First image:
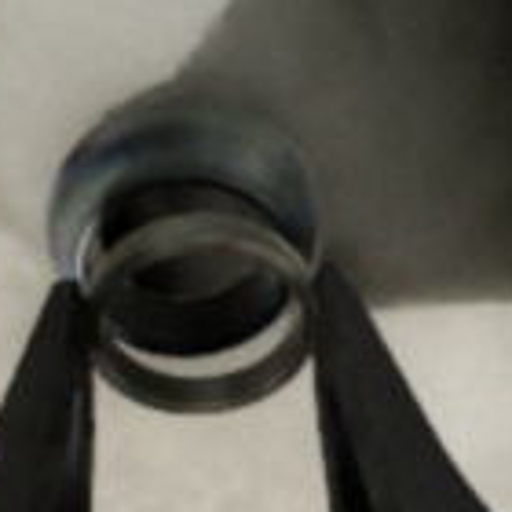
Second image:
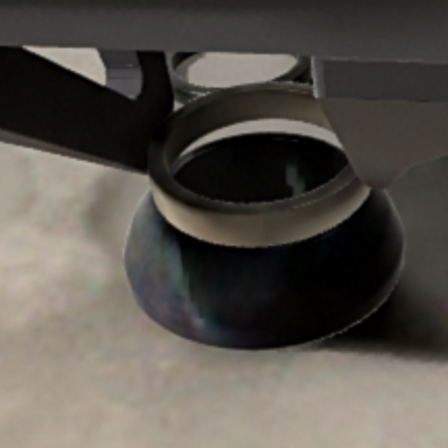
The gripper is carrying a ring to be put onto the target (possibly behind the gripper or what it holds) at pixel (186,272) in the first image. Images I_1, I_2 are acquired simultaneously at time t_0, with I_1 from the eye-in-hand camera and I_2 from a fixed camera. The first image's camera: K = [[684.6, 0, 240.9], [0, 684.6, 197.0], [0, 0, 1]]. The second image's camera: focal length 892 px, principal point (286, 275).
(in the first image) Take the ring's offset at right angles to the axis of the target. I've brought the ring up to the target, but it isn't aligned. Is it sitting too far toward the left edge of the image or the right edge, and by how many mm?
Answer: The right edge, 2 mm

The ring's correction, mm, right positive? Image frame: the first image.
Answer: -2 mm

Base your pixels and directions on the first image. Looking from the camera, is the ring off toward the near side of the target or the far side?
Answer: Far side

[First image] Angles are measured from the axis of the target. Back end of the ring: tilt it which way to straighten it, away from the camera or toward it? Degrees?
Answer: Toward the camera, 4°

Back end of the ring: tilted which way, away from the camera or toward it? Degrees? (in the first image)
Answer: Away from the camera, 4°

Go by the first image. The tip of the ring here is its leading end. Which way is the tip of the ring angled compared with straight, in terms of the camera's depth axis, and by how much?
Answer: Toward the camera, 4°
